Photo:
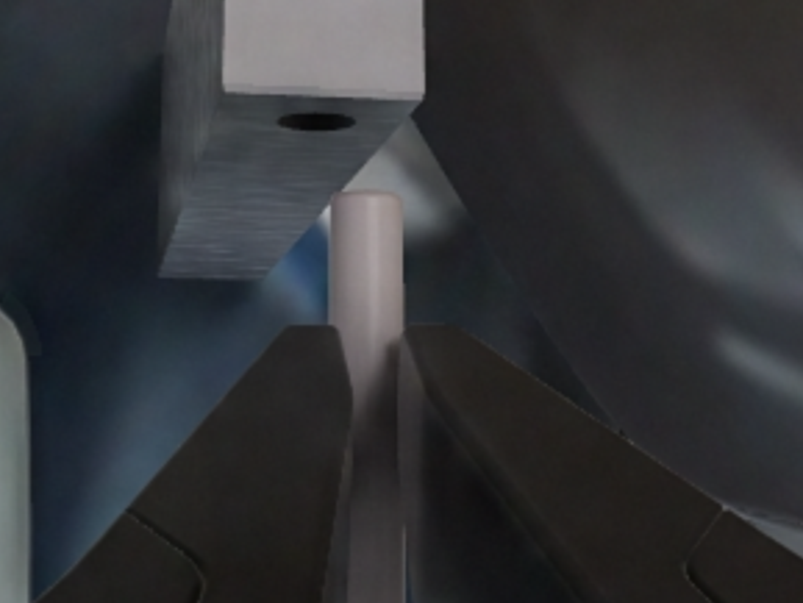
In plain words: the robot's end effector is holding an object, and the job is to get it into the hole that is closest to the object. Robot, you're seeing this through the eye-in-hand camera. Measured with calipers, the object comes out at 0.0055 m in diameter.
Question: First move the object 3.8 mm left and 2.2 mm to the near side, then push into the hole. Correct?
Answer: Not yet. Tilt the object's back end 4° to the near side, pivoting on its leading end. Then make that move, and guide it straight in.
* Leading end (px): (365, 193)
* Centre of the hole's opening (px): (316, 122)
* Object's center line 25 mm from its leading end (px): (367, 531)
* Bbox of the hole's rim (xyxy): [275, 112, 357, 131]
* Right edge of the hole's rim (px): (357, 122)
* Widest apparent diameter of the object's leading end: 71 px
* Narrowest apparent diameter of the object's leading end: 8 px
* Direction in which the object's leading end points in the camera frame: [0.01, -0.98, 0.19]
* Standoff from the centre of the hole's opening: 5.1 mm
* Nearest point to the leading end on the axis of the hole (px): (316, 187)
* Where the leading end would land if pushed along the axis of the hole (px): (365, 128)
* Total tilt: 4°
